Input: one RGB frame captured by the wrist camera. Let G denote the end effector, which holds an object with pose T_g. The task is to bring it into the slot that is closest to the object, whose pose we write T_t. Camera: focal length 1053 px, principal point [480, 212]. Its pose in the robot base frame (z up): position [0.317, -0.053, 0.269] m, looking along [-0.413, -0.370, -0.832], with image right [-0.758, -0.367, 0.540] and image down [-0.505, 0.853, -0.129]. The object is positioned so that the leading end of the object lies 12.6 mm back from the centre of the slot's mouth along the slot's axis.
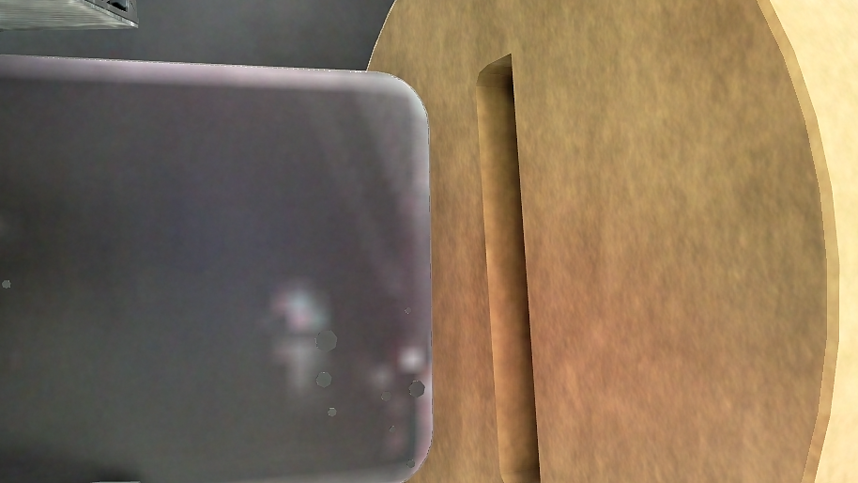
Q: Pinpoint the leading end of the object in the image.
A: [426, 278]
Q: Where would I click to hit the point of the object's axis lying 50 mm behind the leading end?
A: [159, 285]
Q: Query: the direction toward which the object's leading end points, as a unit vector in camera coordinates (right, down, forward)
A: [0.93, 0.00, 0.36]
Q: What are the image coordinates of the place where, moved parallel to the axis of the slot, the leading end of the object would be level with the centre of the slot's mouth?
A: [480, 276]
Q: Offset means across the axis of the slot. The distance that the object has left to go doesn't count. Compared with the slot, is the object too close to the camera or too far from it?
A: Too far
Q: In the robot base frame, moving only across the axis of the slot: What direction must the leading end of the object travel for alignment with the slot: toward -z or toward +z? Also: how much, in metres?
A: +z, 0.009 m
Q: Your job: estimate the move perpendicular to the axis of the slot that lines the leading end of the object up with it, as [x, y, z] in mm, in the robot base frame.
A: [0.0, 0.1, 9.4]
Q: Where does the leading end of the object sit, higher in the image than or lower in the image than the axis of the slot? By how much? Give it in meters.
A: lower, 0.001 m
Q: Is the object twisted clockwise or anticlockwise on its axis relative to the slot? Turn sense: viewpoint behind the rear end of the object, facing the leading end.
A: clockwise
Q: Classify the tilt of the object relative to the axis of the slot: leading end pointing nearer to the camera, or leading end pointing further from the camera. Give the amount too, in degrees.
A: nearer, 12°
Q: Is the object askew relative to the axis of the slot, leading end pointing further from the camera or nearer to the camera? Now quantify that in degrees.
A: nearer, 12°
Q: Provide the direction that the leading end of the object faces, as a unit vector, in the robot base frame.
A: [-0.85, -0.48, 0.20]
